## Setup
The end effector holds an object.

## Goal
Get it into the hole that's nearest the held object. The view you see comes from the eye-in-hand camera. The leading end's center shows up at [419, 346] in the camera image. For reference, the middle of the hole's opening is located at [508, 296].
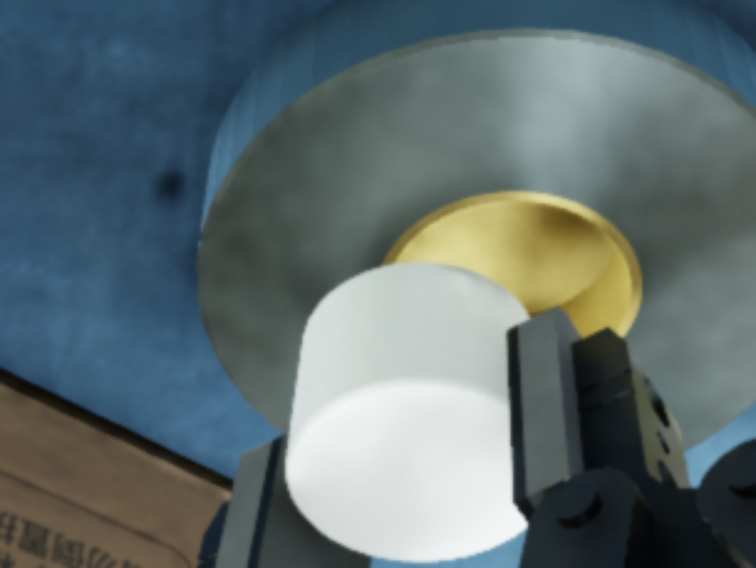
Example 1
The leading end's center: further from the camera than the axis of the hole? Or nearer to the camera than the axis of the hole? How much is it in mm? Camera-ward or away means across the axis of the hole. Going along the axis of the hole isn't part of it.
4.4 mm nearer
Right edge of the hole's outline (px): [631, 289]
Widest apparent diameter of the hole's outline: 245 px
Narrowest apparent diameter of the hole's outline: 180 px
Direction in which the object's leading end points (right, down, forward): [0.00, -0.68, 0.74]
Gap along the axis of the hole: 13.9 mm
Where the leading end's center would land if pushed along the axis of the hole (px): [417, 277]
